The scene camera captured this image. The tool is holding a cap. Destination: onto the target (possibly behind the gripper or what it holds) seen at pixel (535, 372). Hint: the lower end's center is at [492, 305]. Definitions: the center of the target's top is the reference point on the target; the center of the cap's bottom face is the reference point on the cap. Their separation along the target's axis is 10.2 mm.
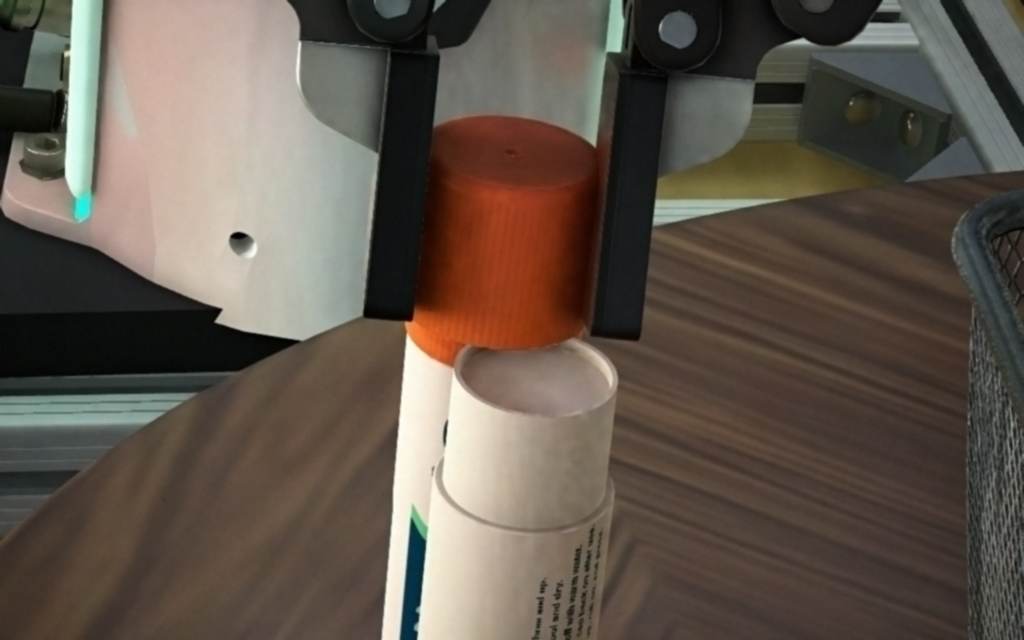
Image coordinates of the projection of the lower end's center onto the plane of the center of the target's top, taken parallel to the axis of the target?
[486, 365]
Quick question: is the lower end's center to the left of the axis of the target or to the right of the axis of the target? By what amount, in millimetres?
Left, 7.2 mm
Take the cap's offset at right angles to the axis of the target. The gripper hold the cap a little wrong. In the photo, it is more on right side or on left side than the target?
Left side
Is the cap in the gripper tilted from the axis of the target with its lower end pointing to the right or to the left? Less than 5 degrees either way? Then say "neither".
neither
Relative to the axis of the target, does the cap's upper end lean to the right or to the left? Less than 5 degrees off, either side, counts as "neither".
neither
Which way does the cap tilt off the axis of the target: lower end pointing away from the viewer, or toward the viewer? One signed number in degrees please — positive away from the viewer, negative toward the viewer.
-4
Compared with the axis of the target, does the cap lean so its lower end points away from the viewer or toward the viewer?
Toward
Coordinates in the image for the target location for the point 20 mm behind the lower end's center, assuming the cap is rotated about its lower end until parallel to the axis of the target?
[505, 184]
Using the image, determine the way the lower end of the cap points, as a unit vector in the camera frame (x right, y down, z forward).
[-0.12, 0.89, 0.45]
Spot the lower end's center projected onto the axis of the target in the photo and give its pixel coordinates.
[542, 312]
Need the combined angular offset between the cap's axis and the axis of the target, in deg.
4 degrees
